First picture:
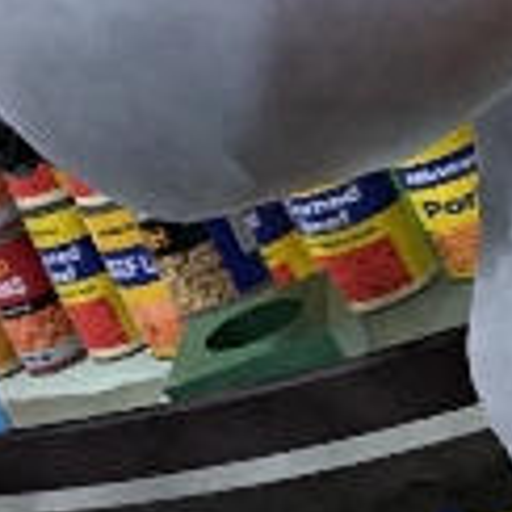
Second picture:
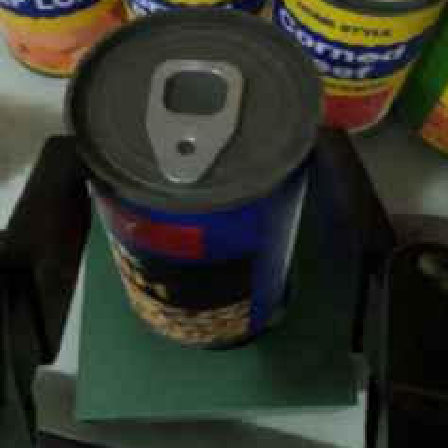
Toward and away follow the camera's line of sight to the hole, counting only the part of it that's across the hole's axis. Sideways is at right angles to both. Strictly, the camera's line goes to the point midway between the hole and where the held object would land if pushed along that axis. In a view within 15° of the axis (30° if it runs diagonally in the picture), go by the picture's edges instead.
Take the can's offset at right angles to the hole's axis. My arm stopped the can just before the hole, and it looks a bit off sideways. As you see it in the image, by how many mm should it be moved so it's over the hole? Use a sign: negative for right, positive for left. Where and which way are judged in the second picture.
-4.1 mm
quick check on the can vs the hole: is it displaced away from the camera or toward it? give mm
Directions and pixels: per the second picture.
toward the camera, 3.7 mm
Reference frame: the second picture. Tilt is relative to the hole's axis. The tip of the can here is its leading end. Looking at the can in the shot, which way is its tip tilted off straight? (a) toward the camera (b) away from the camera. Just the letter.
a
